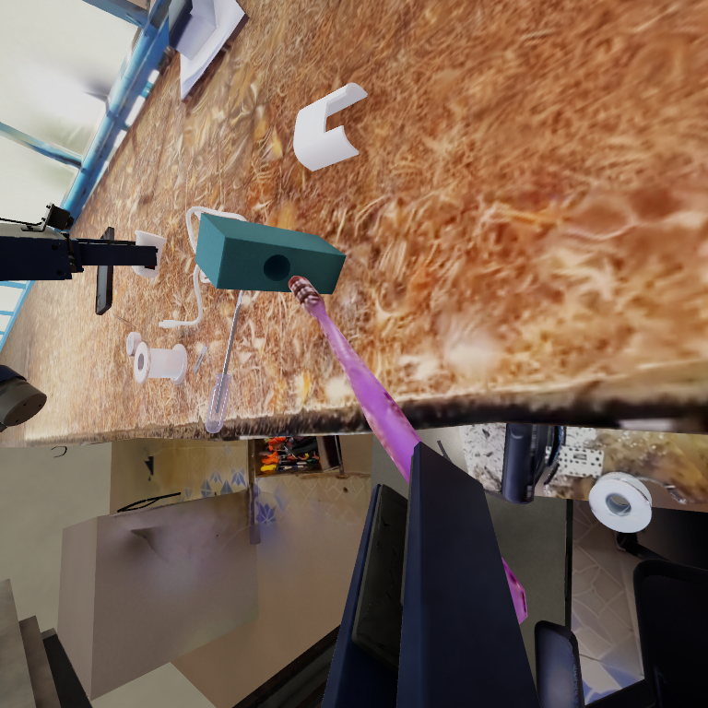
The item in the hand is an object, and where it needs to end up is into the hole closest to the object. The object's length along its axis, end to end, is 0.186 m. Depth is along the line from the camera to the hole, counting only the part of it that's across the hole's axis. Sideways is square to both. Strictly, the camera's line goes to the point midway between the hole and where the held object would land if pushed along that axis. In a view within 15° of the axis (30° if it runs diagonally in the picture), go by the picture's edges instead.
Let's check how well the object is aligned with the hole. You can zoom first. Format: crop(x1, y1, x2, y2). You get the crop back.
crop(240, 200, 370, 330)
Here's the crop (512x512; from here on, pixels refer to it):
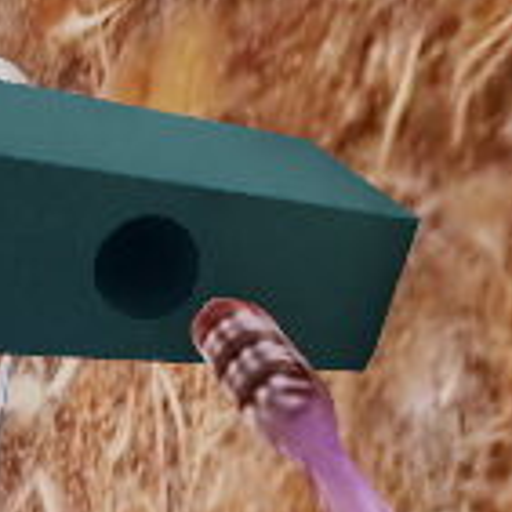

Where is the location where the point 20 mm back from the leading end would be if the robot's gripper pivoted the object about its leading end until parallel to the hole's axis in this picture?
[289, 376]

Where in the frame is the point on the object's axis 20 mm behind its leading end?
[270, 387]

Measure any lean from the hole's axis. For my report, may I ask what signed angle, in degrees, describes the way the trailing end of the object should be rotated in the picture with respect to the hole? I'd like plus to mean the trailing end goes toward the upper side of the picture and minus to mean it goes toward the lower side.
+9°

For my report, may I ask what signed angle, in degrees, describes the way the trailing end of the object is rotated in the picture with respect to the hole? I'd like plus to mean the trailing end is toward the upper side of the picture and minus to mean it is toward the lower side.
-9°

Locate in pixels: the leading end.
[222, 315]

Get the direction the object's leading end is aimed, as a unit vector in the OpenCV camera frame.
[-0.46, -0.66, 0.60]

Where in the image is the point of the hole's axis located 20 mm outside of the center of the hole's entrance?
[208, 326]

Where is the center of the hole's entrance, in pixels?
[148, 270]

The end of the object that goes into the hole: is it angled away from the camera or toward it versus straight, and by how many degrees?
Away from the camera, 3°

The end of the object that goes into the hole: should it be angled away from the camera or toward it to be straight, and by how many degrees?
Toward the camera, 3°

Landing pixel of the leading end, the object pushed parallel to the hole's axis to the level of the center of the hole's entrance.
[172, 270]

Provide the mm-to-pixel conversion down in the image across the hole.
6.2

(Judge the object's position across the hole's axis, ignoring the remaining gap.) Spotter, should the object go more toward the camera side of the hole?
Yes

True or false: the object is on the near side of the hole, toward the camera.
False

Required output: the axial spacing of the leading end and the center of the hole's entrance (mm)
16.5 mm

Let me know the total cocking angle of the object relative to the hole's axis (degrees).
10°
